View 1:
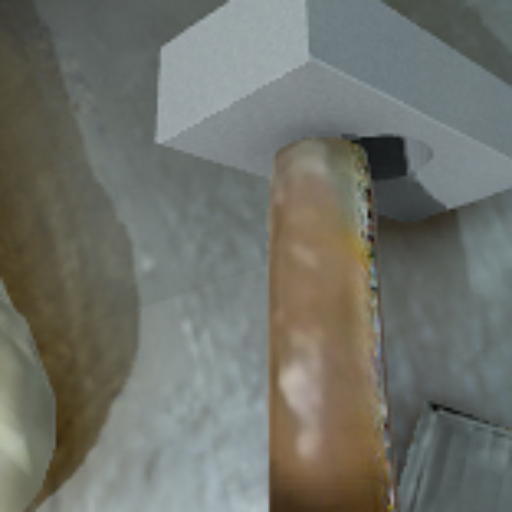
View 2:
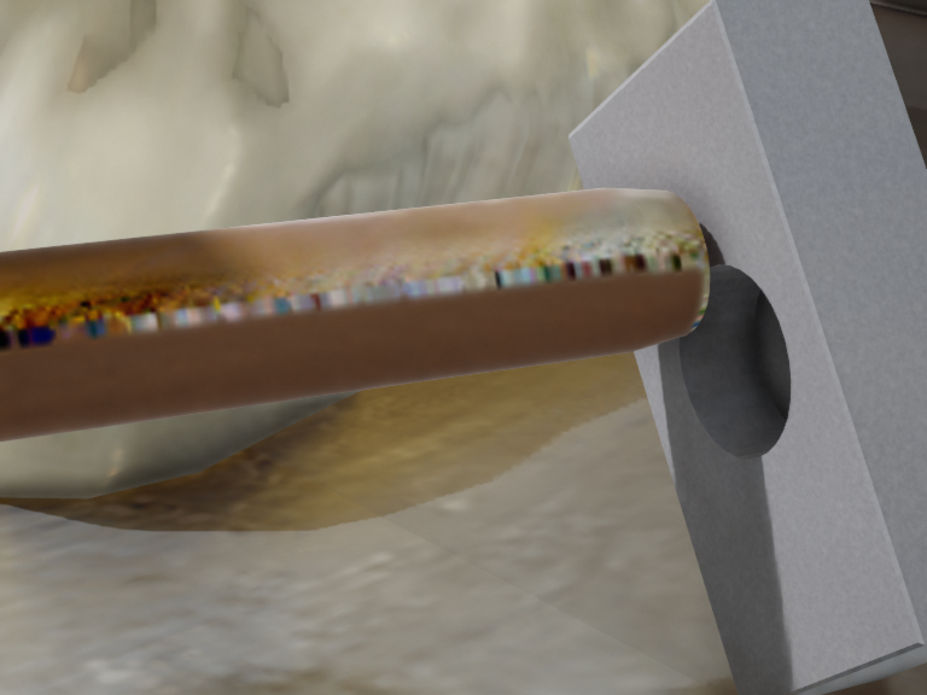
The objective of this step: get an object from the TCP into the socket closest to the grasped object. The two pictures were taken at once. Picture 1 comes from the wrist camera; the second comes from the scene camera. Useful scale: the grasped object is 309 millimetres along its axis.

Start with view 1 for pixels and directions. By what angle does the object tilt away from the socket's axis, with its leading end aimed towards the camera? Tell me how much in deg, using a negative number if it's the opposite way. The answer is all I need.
-1
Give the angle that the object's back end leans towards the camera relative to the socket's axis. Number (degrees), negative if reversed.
1
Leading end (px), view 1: [319, 152]
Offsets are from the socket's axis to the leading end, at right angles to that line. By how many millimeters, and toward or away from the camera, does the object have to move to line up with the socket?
12 mm away from the camera.
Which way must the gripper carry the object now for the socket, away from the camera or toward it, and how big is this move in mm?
Away from the camera, 12 mm.
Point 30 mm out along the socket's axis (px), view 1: [386, 261]
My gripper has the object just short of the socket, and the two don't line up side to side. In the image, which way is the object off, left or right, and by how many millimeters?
Left, 16 mm
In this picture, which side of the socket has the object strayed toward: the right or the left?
It has strayed toward the left.
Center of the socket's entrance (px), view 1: [376, 160]
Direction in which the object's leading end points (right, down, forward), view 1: [-0.08, -0.88, 0.46]
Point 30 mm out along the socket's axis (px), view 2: [572, 392]
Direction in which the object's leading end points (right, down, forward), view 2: [0.89, -0.13, 0.44]
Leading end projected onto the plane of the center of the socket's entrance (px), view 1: [319, 146]
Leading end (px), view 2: [678, 264]
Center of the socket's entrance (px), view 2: [733, 363]
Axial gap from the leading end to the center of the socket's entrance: 2 mm
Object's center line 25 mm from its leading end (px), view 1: [324, 240]
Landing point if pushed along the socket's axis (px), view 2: [686, 263]
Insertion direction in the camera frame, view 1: [-0.09, -0.89, 0.44]
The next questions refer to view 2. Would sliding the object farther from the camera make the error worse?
Yes
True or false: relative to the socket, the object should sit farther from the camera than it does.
False
